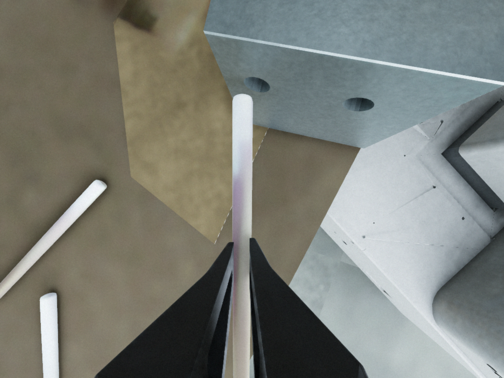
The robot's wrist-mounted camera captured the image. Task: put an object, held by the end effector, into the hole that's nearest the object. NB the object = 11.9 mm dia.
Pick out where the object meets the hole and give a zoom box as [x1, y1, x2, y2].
[170, 50, 310, 190]
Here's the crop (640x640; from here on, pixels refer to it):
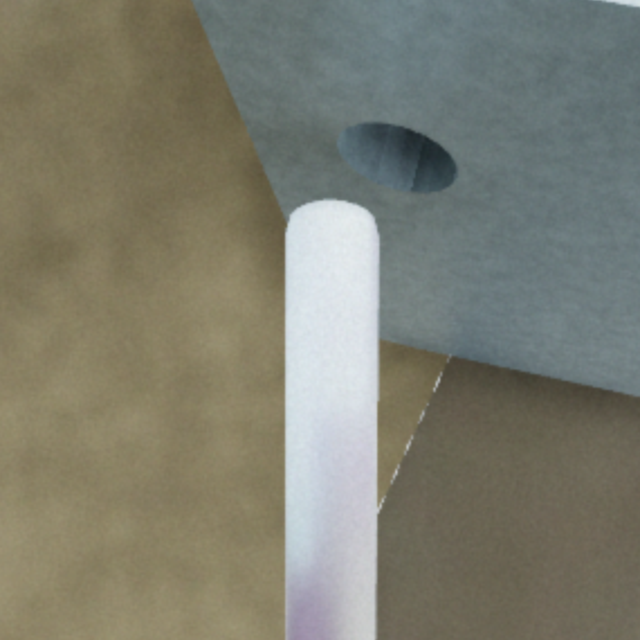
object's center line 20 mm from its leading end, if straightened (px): (295, 367)
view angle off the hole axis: 64 degrees
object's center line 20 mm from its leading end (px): (331, 369)
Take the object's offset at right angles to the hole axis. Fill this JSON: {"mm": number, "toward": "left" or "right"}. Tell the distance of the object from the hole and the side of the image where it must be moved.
{"mm": 6.4, "toward": "right"}
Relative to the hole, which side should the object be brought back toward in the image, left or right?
Right
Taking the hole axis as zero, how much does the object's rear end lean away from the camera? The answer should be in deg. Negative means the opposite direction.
-5
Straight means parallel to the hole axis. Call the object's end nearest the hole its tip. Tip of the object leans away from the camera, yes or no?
Yes
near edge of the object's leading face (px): (335, 193)
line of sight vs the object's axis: 62 degrees
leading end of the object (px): (332, 216)
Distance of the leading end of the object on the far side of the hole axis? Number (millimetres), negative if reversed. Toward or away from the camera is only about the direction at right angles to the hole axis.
-1.7
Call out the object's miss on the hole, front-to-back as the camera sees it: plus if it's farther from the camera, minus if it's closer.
-1.7 mm
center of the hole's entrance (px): (397, 159)
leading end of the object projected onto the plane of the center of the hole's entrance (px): (351, 138)
